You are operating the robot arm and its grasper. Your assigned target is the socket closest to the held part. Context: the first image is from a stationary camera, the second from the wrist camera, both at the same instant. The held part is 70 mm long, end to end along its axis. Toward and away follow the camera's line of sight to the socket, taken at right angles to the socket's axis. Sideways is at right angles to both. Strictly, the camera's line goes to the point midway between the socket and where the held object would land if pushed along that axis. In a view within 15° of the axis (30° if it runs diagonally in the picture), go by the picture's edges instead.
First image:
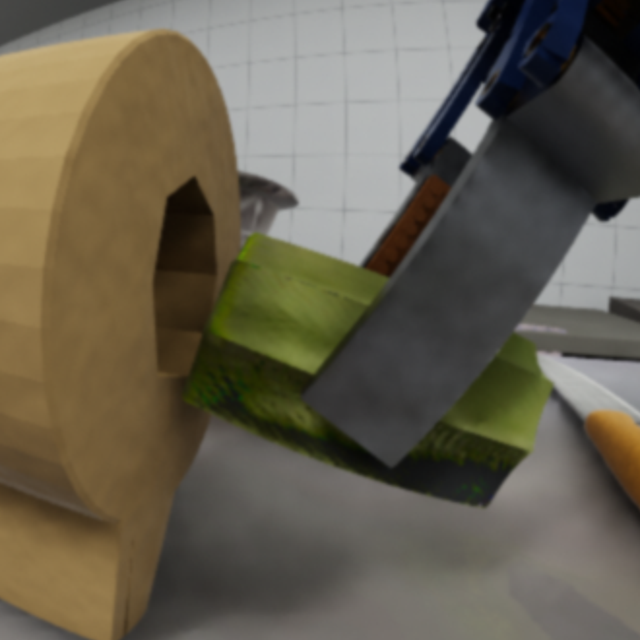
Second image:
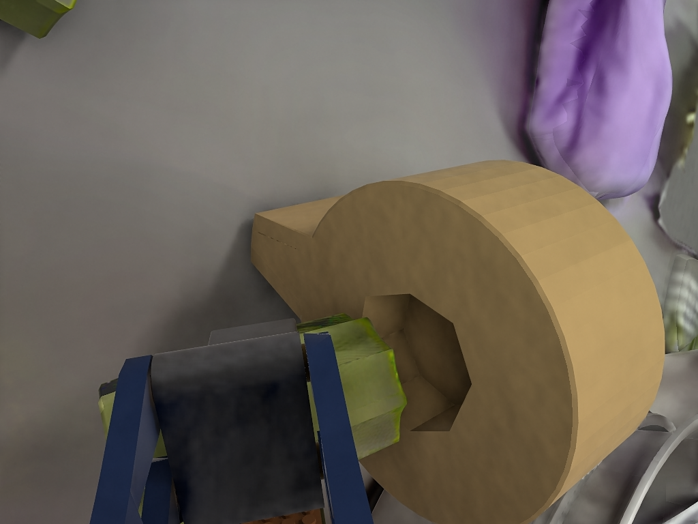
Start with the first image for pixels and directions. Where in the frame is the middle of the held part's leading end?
(218, 317)
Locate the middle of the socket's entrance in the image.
(189, 281)
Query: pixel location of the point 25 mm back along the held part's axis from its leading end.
(327, 360)
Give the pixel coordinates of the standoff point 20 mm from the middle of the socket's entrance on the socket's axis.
(286, 289)
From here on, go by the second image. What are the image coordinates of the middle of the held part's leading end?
(374, 373)
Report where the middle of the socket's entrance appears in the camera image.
(408, 360)
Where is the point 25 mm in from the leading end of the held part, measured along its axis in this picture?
(291, 401)
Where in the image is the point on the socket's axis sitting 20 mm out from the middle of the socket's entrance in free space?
(354, 386)
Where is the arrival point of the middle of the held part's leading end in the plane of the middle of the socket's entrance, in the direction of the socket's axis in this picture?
(388, 366)
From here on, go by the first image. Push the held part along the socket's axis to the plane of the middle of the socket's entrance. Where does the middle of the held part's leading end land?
(193, 315)
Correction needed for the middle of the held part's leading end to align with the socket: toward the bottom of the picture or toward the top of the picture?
up
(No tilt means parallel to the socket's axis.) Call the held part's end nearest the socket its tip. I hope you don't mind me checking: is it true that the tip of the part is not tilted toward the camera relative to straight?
No
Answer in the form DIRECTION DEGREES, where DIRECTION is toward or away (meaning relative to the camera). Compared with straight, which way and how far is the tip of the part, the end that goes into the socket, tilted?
toward 7
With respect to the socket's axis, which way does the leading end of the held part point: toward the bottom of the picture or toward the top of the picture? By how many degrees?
16 deg up
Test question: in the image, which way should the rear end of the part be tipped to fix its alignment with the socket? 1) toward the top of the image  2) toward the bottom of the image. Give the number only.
1
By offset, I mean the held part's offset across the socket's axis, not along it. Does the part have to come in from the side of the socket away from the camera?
Yes
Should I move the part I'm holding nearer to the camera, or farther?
I should move it nearer.
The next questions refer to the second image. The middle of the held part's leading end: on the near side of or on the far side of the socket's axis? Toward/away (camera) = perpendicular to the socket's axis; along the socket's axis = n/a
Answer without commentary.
far side
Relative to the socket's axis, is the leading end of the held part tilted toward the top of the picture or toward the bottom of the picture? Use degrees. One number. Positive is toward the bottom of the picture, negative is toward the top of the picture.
6
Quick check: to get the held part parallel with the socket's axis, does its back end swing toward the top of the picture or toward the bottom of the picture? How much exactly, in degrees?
6 deg down
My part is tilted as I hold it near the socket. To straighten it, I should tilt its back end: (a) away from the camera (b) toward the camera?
b
